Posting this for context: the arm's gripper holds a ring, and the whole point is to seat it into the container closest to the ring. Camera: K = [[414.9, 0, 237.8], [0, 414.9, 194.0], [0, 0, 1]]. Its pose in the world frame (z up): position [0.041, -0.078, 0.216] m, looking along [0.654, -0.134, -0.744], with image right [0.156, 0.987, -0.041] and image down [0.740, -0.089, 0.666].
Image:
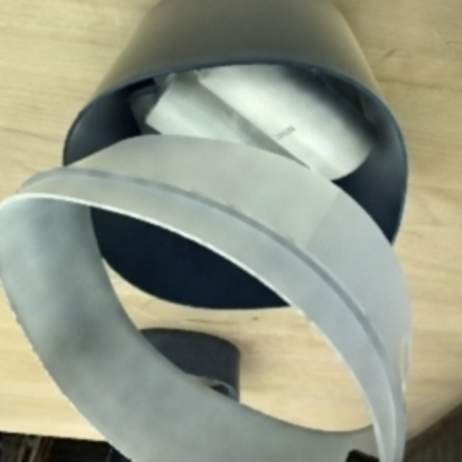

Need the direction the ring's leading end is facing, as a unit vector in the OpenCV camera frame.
[0.48, -0.48, 0.73]
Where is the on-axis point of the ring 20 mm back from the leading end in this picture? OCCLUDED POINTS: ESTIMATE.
(195, 338)
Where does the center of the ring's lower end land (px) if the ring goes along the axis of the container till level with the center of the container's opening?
(231, 230)
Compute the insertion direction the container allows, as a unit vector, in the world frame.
[0.00, 0.00, -1.00]
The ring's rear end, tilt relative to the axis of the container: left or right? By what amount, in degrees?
27° left
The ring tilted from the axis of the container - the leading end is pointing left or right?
Right
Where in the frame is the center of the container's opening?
(237, 216)
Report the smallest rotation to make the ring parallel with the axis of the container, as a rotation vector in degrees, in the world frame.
[-25, 12, 0]
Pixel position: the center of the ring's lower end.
(226, 298)
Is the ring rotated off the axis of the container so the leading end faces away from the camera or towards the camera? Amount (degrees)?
7° away
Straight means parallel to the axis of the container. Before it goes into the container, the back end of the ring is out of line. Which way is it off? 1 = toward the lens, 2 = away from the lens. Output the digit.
1
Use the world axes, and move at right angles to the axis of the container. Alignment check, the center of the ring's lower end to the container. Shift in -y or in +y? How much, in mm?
4 mm +y
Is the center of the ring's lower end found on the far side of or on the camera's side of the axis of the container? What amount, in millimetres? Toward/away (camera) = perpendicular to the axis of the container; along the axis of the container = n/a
9 mm to the far side
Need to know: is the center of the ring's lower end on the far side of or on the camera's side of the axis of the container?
Far side
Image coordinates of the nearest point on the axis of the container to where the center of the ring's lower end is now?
(233, 284)
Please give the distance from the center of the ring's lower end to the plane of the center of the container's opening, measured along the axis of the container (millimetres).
34
